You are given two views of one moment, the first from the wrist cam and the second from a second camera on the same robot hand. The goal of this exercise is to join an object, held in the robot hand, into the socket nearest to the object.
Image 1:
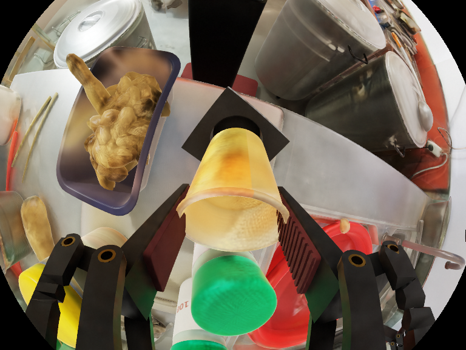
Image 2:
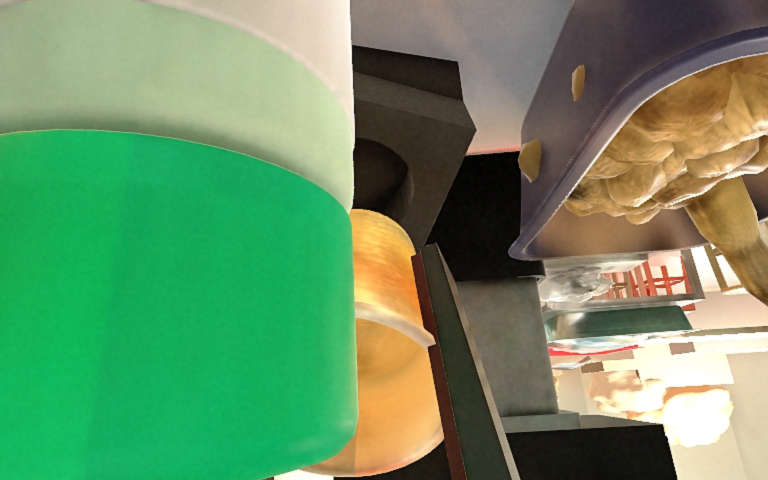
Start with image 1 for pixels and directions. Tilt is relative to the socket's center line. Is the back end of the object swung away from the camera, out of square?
Yes

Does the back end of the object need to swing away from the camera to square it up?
No

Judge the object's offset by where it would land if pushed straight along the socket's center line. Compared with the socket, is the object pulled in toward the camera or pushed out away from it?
Pulled in

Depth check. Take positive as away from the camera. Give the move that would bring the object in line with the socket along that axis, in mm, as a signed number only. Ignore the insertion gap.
+5.1

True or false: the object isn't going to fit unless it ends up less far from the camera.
False
